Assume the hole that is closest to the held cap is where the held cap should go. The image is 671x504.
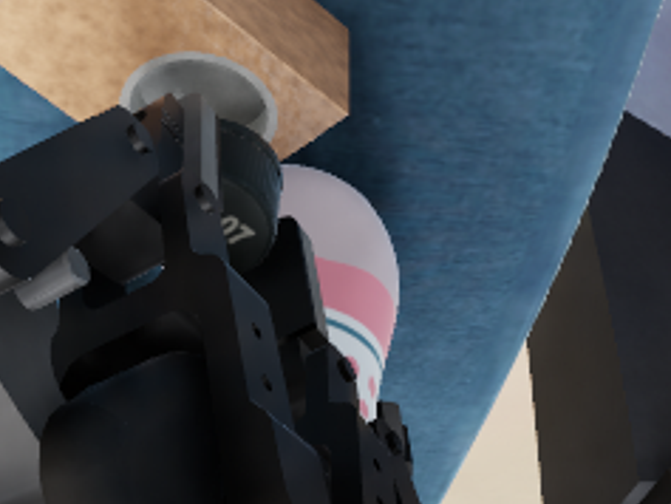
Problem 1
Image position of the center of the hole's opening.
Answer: x=197, y=114

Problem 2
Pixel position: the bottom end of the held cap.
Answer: x=212, y=175

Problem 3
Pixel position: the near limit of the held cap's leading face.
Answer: x=223, y=118

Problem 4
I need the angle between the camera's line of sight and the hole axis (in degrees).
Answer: 42°

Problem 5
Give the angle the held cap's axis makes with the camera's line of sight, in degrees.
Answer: 37°

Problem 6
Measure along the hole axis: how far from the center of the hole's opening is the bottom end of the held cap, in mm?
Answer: 20.2 mm

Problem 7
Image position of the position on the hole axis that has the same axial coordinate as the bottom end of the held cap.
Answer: x=185, y=175

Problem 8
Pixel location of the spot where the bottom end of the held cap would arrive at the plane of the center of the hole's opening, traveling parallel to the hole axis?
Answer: x=222, y=114

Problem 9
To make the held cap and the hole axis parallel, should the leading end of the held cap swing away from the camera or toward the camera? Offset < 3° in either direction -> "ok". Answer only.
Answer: toward
